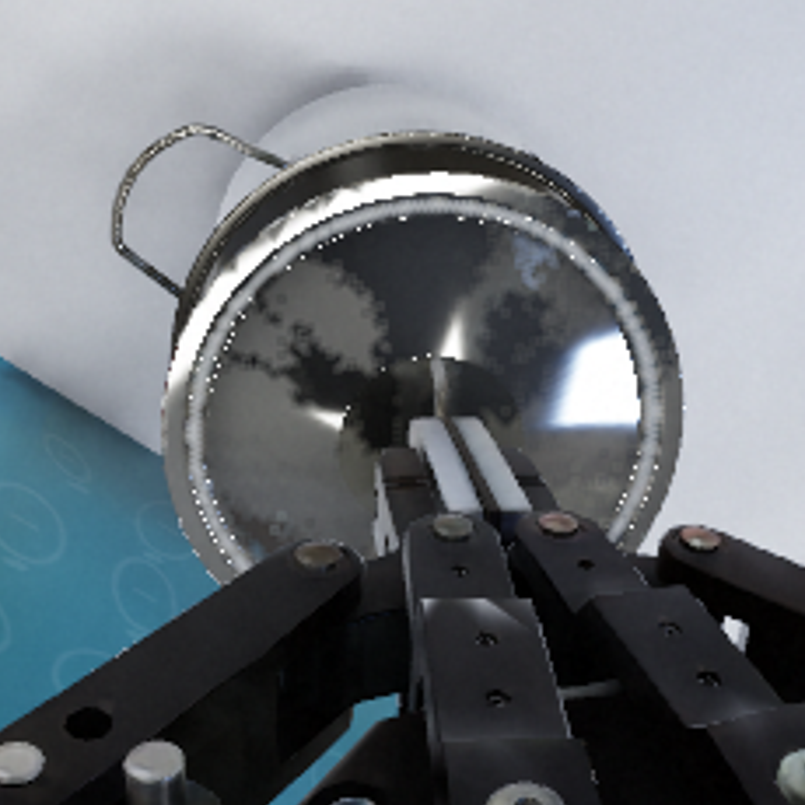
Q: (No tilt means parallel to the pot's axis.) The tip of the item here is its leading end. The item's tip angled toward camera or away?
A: away
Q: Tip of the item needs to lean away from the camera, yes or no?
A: No
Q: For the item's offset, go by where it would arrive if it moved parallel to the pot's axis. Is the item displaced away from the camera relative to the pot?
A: Yes
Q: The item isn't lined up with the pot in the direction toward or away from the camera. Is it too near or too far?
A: Too far
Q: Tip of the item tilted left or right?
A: Left
